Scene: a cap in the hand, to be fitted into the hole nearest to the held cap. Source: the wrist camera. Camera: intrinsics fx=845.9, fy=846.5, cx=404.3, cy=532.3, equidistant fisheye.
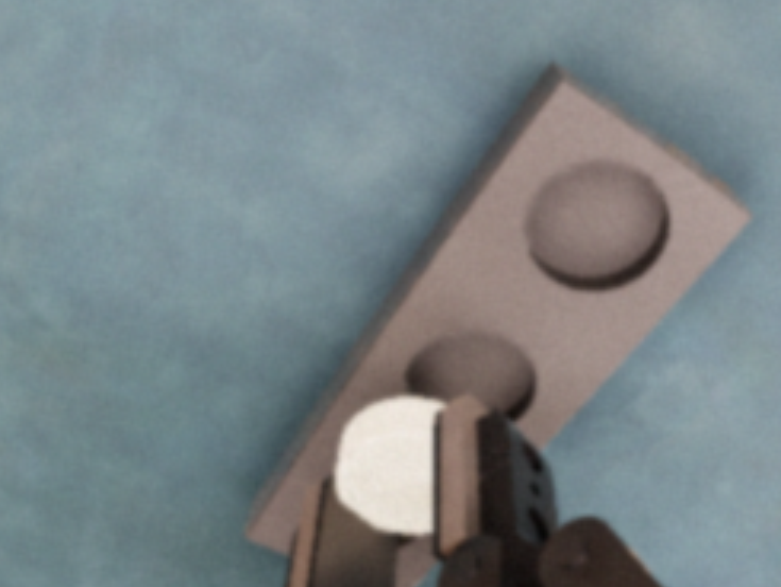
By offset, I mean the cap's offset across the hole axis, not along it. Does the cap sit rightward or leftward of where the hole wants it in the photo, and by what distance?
Leftward, 13 mm

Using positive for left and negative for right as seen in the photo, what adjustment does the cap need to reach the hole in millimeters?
-13 mm

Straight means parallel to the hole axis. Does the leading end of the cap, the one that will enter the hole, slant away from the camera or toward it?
toward

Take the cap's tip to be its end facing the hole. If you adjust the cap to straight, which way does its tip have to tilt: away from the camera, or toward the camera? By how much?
Away from the camera, 5 degrees
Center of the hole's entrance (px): (470, 386)
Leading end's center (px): (411, 447)
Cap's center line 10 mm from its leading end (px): (409, 482)
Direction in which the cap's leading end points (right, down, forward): [0.03, -0.77, 0.64]
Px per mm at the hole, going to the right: 4.4
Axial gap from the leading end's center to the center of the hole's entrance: 22 mm
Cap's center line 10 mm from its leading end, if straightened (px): (410, 479)
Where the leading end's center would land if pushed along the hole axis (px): (413, 386)
